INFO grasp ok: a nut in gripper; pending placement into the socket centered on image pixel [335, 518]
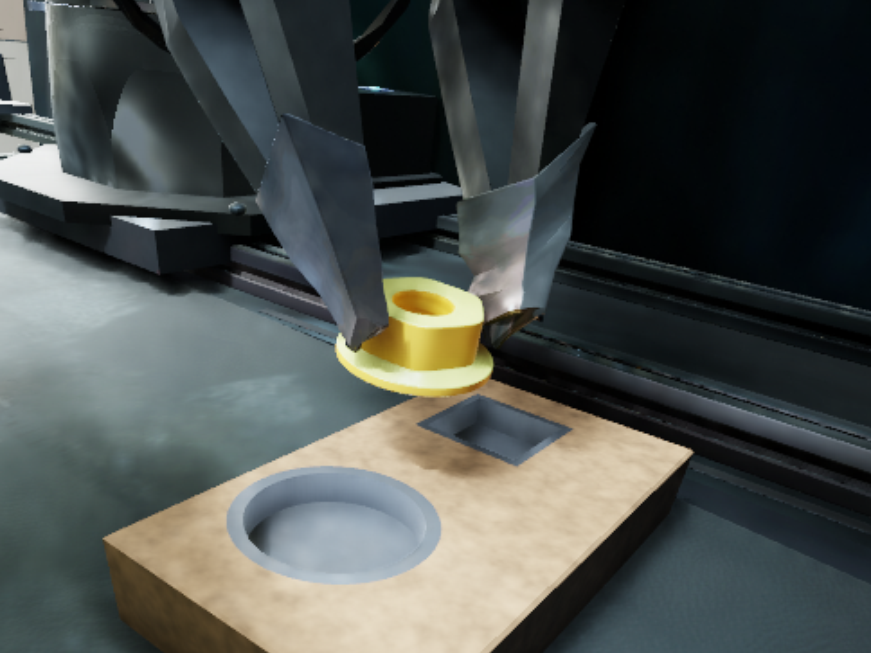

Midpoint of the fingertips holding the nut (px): (437, 350)
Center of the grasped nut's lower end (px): (414, 359)
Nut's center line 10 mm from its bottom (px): (421, 314)
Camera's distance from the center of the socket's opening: 14.2 cm
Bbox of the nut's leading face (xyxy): [335, 326, 491, 398]
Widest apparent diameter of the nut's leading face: 157 px
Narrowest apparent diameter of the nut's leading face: 68 px
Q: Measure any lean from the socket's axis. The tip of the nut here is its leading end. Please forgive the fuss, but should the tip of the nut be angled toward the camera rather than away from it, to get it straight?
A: Yes
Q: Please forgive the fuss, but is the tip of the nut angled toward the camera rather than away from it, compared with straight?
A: No
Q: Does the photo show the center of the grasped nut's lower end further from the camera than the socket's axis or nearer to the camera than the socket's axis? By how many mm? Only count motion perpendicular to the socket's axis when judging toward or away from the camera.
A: 27.8 mm further
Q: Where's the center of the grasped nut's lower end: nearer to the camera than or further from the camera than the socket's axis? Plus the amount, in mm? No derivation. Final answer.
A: 27.8 mm further
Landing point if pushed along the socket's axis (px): (403, 460)
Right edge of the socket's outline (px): (425, 525)
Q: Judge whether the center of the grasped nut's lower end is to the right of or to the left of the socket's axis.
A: Right
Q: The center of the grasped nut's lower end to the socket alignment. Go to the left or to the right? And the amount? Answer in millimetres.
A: 14.2 mm left
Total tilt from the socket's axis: 6°
